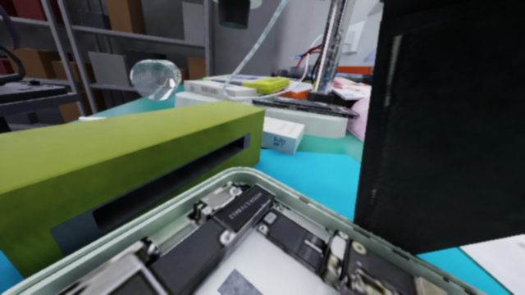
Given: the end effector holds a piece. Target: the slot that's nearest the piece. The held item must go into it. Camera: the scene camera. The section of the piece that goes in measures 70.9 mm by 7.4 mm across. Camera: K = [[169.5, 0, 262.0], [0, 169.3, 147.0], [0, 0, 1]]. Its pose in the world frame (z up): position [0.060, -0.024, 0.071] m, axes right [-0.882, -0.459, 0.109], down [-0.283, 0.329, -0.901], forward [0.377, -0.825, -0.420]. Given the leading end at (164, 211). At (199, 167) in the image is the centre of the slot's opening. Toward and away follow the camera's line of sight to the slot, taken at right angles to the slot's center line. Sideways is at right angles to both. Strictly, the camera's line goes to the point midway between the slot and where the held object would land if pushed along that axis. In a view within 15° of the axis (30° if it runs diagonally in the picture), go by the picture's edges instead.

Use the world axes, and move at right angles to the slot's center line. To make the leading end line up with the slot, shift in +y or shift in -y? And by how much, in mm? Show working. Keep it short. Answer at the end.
Move down in the image ≈ -18.3 mm, along [0.00, 0.78, -0.63]
Move away from the camera ≈ 16.0 mm, along [0.00, -0.63, -0.78]
y: -18.3 × 0.78 + 16.0 × -0.63 = -24.4 mm
So: -y, 24.4 mm
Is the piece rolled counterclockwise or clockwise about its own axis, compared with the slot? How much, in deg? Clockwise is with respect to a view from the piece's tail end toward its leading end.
clockwise, 1 degree
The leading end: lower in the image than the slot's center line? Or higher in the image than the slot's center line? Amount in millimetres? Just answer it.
lower, 18.3 mm
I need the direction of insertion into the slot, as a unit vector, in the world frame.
[1.00, 0.00, 0.00]
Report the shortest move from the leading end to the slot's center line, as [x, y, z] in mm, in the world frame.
[0.0, -24.3, -0.9]
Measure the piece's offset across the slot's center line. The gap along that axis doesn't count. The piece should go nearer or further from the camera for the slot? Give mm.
Further, 16.0 mm.
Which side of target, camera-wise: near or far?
Near.
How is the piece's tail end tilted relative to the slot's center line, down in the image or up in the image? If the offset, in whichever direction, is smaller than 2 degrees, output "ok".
down
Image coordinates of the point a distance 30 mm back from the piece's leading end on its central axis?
(241, 283)
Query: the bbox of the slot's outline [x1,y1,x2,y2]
[91, 136, 244, 234]
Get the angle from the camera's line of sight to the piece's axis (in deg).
52 degrees
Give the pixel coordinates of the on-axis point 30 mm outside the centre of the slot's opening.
(258, 193)
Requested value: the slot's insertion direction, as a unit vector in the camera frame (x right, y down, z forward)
[-0.88, -0.28, 0.38]
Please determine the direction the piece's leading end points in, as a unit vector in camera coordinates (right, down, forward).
[-0.82, -0.39, 0.42]
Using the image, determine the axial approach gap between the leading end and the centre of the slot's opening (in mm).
11.0 mm
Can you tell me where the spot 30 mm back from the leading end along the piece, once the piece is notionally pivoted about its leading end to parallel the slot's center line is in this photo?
(250, 266)
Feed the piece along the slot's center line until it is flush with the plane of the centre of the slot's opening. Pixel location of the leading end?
(141, 196)
